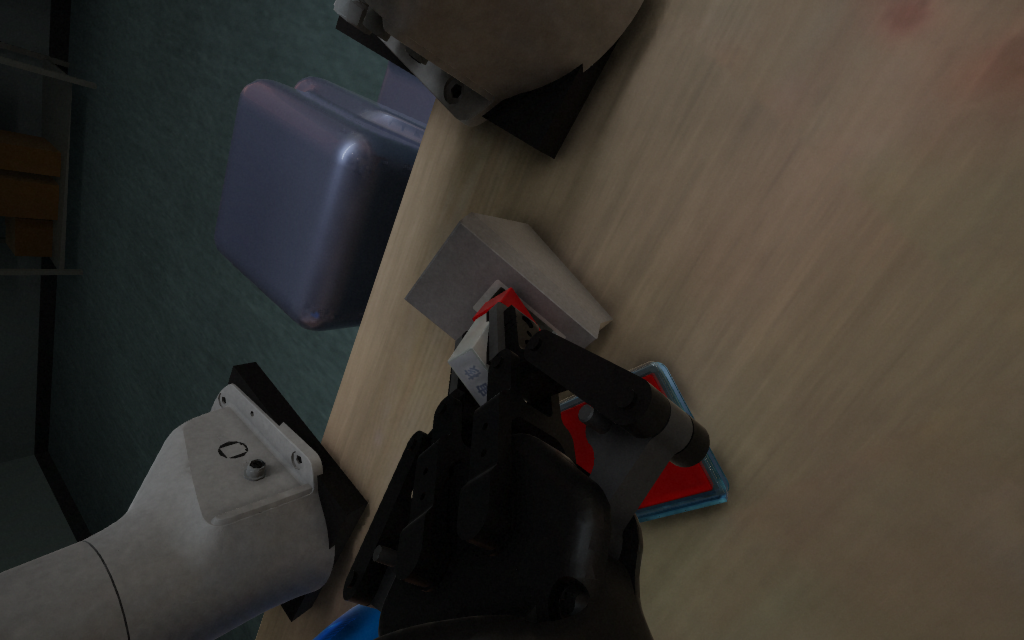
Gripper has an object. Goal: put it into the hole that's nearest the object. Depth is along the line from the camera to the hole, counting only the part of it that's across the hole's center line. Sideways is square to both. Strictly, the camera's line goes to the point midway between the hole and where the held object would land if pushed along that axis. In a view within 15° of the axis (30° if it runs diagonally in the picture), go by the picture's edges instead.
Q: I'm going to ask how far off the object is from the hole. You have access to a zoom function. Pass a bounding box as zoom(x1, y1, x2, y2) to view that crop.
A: zoom(410, 230, 630, 450)
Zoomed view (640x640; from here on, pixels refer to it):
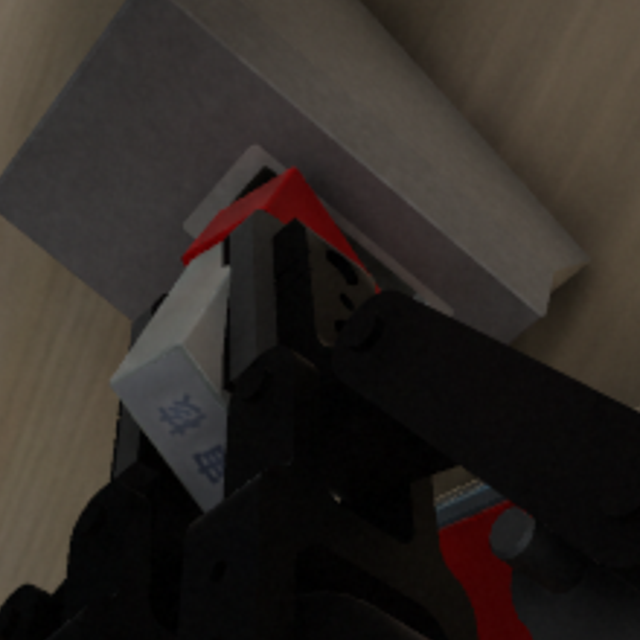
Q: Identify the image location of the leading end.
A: (313, 274)
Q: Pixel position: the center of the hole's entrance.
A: (316, 268)
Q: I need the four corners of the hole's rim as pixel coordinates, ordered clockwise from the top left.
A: (265, 164), (431, 304), (363, 366), (203, 233)
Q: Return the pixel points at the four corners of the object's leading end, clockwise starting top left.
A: (215, 213), (296, 164), (411, 335), (330, 377)
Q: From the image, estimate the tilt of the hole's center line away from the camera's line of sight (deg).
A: 33°
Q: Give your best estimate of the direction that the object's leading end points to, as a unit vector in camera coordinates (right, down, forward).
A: [0.22, -0.37, 0.90]
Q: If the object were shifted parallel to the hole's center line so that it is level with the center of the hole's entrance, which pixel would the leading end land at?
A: (321, 261)
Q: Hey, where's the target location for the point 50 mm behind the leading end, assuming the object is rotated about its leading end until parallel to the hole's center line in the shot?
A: (225, 440)
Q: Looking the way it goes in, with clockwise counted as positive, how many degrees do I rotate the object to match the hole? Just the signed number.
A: -16
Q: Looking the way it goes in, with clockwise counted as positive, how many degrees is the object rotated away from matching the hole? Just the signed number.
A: +16
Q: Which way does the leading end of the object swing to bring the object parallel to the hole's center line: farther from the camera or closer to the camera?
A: closer
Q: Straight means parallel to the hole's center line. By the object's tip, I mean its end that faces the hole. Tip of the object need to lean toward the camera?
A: Yes
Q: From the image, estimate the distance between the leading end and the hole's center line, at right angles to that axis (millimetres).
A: 2.0 mm
